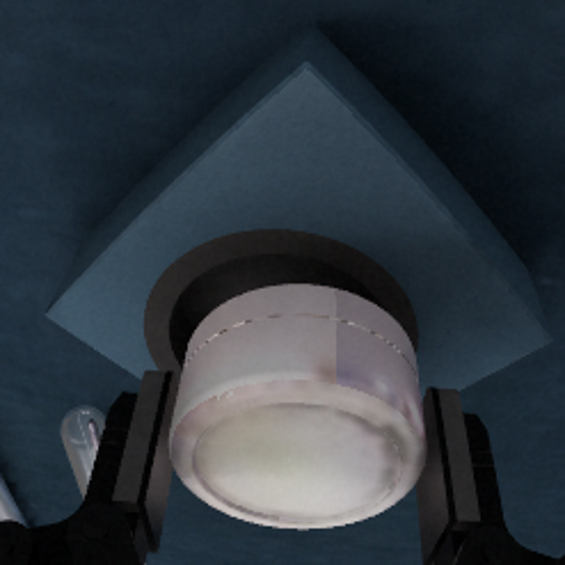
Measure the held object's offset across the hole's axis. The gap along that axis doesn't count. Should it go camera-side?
No.
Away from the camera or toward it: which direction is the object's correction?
Away from the camera.
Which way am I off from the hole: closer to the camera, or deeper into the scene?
Closer to the camera.
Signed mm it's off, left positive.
-6 mm
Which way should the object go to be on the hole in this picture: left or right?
left
